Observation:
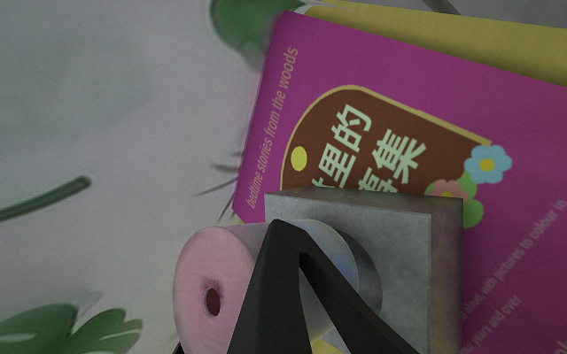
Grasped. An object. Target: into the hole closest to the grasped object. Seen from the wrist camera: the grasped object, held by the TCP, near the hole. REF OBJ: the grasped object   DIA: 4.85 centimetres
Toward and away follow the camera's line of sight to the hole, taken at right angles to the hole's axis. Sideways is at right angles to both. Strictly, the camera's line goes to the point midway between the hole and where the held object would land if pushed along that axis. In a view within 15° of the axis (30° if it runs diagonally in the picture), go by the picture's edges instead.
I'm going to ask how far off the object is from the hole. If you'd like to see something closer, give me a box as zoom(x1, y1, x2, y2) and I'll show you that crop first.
zoom(110, 44, 420, 354)
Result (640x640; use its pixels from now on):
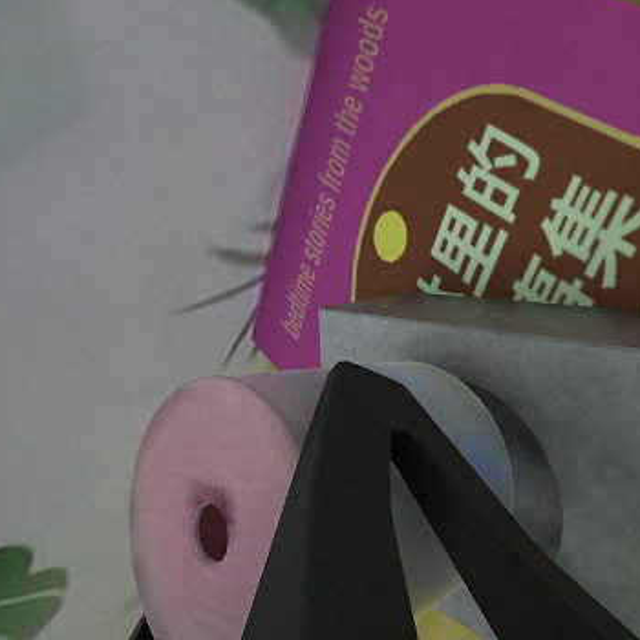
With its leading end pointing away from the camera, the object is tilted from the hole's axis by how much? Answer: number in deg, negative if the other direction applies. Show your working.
If it were straight, the object would be seen about 48° from end-on
It's seen about 36° from end-on
Its tail end leans 48 - 36 = 12° closer to the camera, so its leading end points farther from the camera
Final answer: 12
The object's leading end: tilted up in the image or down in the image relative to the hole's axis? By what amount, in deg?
4° down
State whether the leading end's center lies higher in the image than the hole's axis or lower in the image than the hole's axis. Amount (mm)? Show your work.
Leading end at [414, 470], hole at [463, 483]
Gap along the axis ≈ 11.7 mm
Pushed straight in, it lands at [446, 454]
Its miss has a component of 33.3 px up in the image
Scale that way ≈ 4.53 px/mm
Offset = 33.3 / 4.53 = 7.4 mm
Final answer: 7.4 mm higher
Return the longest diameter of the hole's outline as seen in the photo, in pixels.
231
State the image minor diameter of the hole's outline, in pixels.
154
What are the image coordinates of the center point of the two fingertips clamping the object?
[290, 457]
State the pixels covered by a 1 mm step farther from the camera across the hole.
3.1
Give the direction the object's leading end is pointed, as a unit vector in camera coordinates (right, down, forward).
[0.63, 0.09, 0.77]
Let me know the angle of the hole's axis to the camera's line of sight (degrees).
44
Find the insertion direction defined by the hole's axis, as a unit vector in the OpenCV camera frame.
[0.73, -0.09, 0.68]
